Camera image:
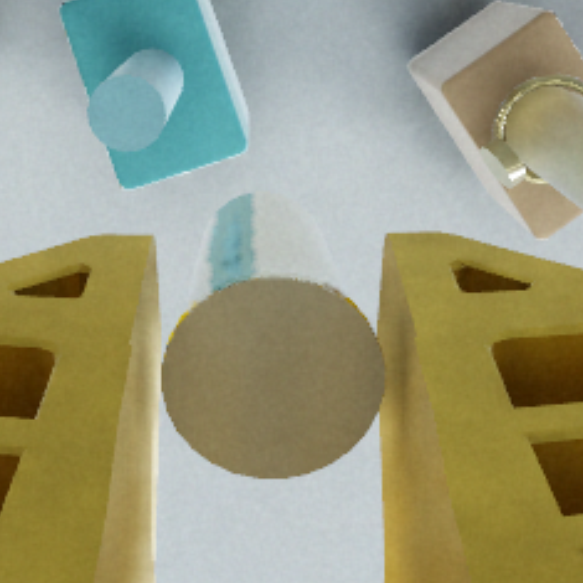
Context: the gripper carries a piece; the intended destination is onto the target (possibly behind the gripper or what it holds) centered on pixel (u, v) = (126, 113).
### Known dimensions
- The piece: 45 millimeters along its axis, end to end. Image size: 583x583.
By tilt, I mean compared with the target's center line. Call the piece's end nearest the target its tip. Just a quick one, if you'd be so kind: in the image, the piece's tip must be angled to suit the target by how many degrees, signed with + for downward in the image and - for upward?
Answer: -3°
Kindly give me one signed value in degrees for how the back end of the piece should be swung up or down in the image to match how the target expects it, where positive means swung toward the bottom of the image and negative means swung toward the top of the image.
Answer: +3°
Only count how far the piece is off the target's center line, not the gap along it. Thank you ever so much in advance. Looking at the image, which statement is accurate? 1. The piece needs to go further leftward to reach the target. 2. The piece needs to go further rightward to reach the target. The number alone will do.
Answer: 1
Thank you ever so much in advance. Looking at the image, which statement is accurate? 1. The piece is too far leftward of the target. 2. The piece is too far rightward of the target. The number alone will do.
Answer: 2
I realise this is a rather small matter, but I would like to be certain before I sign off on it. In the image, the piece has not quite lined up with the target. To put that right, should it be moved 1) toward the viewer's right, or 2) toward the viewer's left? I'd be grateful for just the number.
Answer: 2
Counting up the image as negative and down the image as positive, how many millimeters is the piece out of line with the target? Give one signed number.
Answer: +12 mm
